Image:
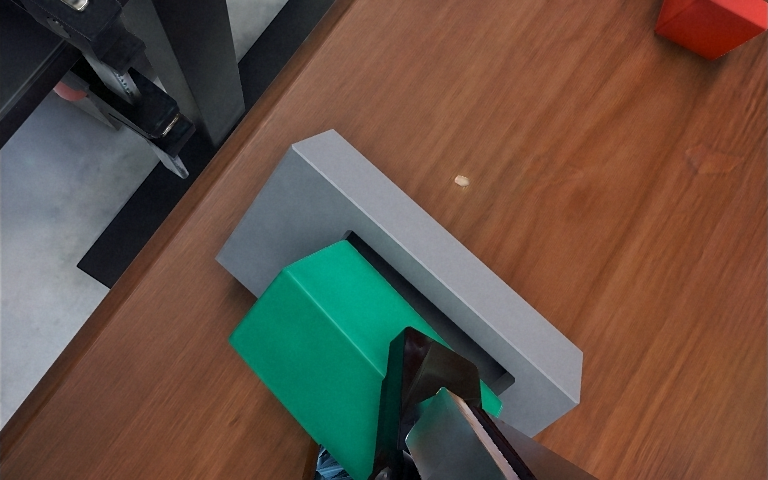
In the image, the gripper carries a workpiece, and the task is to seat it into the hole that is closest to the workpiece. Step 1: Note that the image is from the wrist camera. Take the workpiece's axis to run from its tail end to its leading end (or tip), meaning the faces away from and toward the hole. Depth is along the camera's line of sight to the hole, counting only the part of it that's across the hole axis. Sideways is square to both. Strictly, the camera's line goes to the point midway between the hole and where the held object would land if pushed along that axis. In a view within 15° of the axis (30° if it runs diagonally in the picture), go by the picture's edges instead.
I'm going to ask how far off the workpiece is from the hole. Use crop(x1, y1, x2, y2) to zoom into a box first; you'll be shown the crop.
crop(260, 110, 630, 480)
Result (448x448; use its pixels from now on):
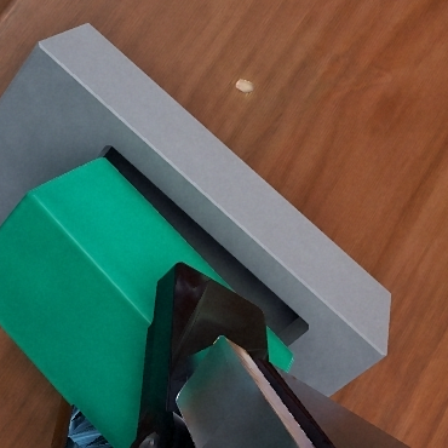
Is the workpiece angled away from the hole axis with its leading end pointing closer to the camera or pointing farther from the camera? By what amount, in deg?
farther, 2 degrees
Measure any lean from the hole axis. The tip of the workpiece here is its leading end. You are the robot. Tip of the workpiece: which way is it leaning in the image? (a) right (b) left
a
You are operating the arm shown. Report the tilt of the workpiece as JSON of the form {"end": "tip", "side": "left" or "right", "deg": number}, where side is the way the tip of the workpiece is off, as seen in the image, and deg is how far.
{"end": "tip", "side": "right", "deg": 7}
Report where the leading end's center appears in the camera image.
[159, 290]
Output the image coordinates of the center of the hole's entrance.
[170, 273]
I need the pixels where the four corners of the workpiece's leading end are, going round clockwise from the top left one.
[103, 152], [299, 356], [213, 423], [37, 232]
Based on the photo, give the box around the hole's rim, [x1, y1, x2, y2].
[40, 142, 312, 395]
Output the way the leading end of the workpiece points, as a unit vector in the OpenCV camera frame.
[0.43, -0.22, 0.88]
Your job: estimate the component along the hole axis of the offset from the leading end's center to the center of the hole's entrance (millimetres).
7 mm
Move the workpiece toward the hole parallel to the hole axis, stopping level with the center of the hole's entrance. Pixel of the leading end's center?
[169, 274]
